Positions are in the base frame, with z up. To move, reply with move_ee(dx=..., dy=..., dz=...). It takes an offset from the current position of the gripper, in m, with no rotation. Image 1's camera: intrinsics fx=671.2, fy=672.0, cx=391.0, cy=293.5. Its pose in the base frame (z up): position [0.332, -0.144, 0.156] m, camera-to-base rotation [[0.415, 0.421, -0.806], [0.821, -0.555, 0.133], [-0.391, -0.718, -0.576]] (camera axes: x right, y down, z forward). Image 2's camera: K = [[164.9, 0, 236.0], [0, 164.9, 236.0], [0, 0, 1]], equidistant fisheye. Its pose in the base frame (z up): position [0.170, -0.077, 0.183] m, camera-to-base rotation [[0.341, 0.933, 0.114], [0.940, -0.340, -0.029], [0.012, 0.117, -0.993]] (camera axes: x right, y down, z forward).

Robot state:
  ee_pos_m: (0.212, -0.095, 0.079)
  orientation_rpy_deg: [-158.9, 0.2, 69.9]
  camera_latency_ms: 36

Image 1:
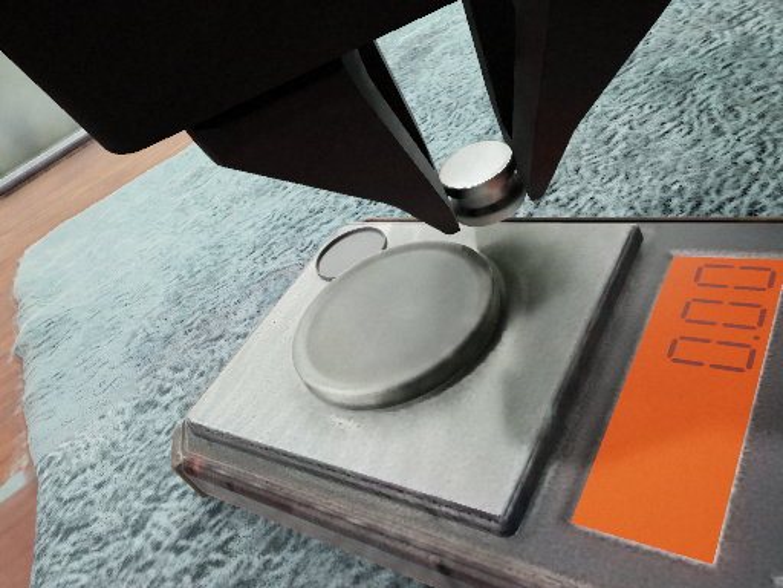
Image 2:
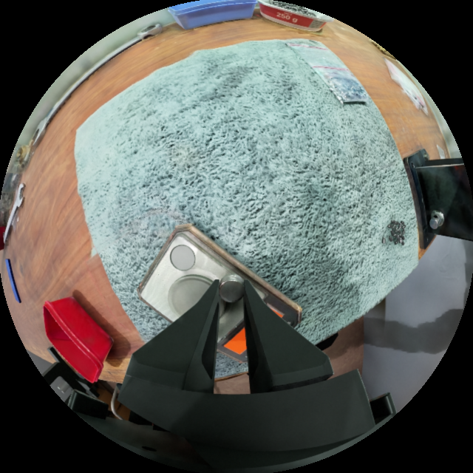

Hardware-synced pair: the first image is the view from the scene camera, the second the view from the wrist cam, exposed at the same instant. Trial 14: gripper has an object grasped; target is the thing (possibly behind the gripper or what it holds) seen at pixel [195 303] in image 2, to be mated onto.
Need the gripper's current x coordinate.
0.212
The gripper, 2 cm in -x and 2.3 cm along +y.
move_ee(dx=-0.020, dy=0.023, dz=0.000)
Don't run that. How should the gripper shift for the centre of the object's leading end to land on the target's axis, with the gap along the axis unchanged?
move_ee(dx=0.008, dy=-0.033, dz=0.000)
